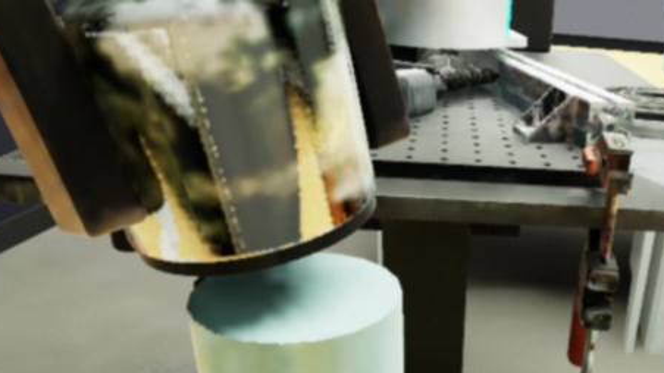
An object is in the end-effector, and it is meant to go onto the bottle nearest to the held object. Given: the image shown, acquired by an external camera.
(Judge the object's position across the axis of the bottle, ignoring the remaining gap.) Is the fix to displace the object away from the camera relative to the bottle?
No
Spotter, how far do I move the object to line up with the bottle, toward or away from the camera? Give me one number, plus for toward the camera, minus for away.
+8 mm
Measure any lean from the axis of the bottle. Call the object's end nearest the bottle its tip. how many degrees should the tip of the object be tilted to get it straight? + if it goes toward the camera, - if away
+2°
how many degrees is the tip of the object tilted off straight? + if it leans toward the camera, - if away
-2°
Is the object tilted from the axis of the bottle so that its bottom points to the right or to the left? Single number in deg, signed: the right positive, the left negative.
11
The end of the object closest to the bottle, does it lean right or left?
It leans right.
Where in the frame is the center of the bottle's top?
(297, 290)
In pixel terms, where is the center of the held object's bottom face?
(261, 221)
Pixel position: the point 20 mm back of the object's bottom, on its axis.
(219, 92)
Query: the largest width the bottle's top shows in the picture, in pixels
216
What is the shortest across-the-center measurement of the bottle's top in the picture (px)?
90
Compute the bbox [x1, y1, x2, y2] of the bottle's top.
[186, 250, 402, 342]
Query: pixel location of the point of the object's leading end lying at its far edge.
(259, 183)
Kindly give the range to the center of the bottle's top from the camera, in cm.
11.0 cm
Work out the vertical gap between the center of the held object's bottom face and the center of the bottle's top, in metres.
0.009
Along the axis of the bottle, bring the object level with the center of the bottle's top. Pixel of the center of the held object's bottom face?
(266, 272)
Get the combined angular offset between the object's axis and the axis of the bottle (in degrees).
11
